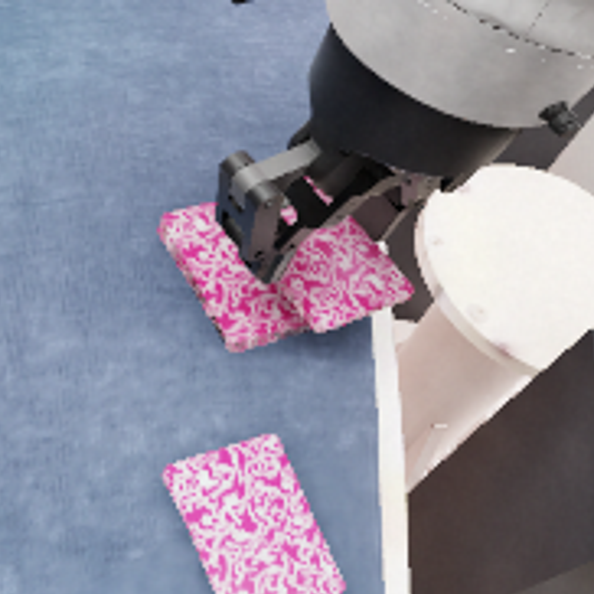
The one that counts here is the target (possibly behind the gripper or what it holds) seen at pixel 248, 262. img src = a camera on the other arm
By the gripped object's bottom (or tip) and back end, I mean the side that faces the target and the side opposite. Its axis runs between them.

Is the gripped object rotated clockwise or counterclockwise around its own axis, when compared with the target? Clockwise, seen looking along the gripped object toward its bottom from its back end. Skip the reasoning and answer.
Counterclockwise
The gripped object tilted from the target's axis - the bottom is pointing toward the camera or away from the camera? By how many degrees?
2.5° toward
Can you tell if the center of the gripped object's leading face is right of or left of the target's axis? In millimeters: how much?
27.4 mm right
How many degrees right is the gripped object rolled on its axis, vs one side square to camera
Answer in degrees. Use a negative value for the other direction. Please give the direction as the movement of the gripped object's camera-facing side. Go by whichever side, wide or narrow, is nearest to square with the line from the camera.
-35.3
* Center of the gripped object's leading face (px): (312, 250)
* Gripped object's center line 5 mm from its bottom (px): (315, 244)
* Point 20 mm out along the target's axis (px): (254, 242)
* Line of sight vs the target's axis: 34.0°
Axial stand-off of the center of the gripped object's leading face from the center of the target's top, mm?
Unclear from this far: roughly 0 to 41 mm. A closer look would help.
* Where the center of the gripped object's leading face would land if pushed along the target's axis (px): (303, 273)
